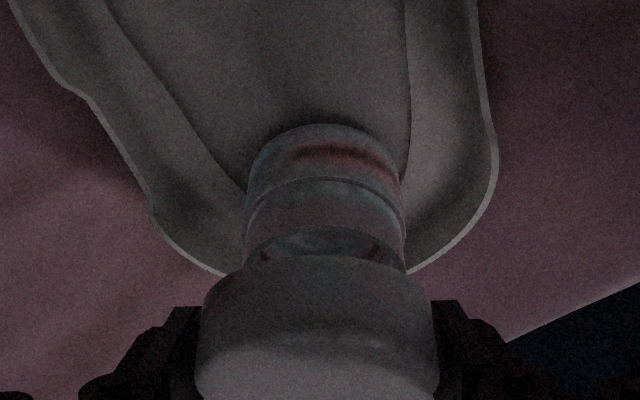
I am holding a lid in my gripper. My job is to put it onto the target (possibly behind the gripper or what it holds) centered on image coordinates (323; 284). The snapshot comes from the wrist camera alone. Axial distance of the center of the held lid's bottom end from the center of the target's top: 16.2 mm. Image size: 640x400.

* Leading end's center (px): (316, 313)
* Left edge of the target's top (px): (239, 283)
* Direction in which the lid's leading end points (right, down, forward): [-0.01, -0.80, 0.60]
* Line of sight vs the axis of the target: 50°
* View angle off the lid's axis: 63°
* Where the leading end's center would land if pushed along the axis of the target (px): (317, 264)
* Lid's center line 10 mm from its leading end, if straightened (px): (316, 348)
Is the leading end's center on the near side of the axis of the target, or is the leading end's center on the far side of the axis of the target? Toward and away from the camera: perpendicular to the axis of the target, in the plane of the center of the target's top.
Near side
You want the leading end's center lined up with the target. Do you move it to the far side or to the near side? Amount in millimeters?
Far side, 8 mm
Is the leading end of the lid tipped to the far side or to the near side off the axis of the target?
Near side
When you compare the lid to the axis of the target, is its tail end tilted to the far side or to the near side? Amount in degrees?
Far side, 10°
